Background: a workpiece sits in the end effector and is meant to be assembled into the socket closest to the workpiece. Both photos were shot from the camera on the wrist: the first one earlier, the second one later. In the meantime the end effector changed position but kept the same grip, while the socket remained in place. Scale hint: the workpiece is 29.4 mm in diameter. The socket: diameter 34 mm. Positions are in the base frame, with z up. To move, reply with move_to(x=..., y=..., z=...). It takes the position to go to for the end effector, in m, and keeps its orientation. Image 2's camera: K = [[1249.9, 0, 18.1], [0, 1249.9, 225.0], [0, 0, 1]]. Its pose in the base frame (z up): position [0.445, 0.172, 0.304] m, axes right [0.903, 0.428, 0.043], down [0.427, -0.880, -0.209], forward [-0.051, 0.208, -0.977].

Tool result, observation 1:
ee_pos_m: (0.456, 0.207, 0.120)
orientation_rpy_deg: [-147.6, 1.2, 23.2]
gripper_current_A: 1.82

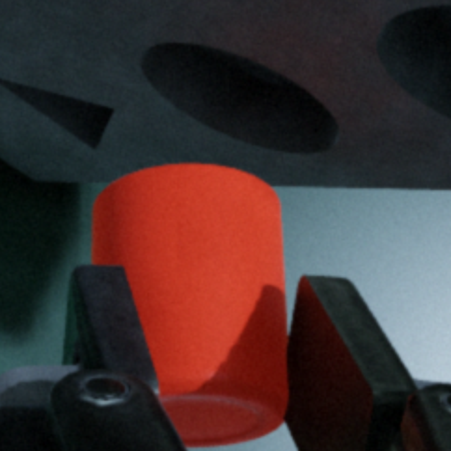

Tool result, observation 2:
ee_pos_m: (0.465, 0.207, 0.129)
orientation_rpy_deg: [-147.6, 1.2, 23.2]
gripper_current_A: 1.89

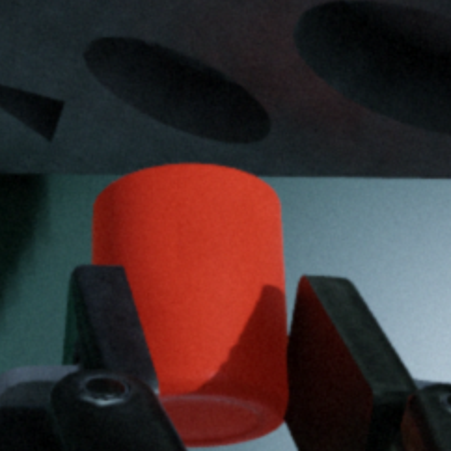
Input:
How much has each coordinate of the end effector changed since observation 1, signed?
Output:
(0.009, 0.000, 0.009)
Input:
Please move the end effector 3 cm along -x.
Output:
move_to(x=0.435, y=0.207, z=0.129)
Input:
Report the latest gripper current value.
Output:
1.89 A
